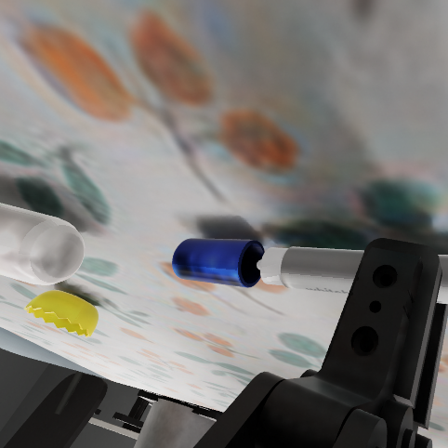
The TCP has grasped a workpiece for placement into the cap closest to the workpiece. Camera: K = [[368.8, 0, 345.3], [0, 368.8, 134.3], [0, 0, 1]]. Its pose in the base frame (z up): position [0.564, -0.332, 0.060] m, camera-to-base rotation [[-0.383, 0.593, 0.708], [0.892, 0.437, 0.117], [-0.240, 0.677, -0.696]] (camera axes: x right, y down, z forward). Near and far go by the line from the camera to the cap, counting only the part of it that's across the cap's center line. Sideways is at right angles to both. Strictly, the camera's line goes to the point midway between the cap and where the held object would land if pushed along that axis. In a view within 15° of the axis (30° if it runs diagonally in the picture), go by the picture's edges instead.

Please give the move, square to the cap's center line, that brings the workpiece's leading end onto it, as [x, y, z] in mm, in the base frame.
[-1.2, -1.0, 0.5]

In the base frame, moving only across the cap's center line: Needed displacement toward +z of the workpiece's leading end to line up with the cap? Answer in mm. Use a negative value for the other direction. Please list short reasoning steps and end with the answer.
Move toward the bottom of the picture ≈ -0.2 mm, along [0.34, 0.30, 0.89]
Move further from the camera ≈ -1.7 mm, along [0.68, 0.58, -0.45]
z: -0.2 × 0.89 + -1.7 × -0.45 = 0.6 mm
Answer: 0.6

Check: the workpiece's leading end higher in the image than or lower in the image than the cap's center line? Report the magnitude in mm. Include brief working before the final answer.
Leading end at x=257, y=264, cap at x=253, y=263
Gap along the axis ≈ 0.9 mm
Pushed straight in, it lands at x=255, y=264
Its miss has a component of 0.7 px toward the bottom of the picture
Scale that way ≈ 2.95 px/mm
Offset = 0.7 / 2.95 = 0.2 mm
Answer: 0.2 mm lower

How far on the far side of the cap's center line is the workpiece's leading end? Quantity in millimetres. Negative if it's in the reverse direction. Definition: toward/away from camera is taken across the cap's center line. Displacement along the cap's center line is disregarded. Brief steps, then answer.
Leading end at x=257, y=264, cap at x=253, y=263
Gap along the axis ≈ 0.9 mm
Pushed straight in, it lands at x=255, y=264
Its miss has a component of 2.7 px further from the camera
Scale that way ≈ 1.61 px/mm
Offset = 2.7 / 1.61 = 1.7 mm
Answer: 1.7

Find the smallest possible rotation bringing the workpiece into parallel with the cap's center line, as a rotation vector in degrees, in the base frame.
[0, 0, 0]

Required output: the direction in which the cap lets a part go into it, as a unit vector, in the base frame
[0.65, -0.76, 0.01]
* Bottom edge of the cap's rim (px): x=249, y=284
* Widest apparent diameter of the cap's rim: 41 px
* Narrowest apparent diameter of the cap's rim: 22 px
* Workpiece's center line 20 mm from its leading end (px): x=306, y=268
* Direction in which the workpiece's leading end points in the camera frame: [-0.93, 0.06, 0.36]
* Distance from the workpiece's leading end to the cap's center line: 1.7 mm
